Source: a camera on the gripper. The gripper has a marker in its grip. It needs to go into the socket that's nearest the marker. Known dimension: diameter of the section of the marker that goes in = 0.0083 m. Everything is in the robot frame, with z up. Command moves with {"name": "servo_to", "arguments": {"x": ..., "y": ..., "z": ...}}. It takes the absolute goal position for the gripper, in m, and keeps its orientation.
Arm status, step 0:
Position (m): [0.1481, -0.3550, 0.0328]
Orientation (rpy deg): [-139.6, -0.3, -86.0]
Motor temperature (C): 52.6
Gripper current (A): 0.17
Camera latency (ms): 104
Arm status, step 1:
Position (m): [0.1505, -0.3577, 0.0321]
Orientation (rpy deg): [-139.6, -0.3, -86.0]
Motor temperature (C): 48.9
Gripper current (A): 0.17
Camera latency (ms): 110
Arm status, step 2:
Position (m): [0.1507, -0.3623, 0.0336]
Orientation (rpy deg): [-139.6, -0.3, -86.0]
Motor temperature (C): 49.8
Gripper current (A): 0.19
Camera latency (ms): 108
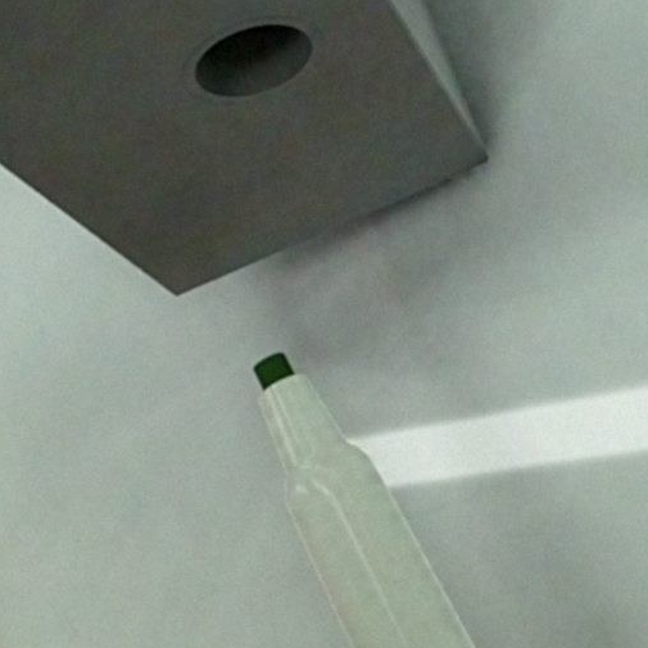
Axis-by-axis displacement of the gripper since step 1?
[0.0002, -0.0046, 0.0015]
